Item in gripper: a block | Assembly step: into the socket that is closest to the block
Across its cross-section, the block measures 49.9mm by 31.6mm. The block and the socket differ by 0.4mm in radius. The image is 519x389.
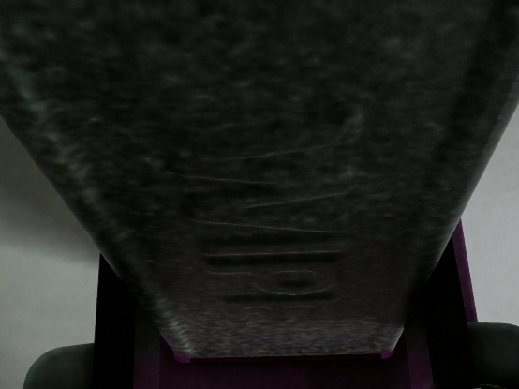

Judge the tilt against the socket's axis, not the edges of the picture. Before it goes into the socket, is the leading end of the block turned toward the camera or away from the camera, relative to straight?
away
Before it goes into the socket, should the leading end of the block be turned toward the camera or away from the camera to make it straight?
toward
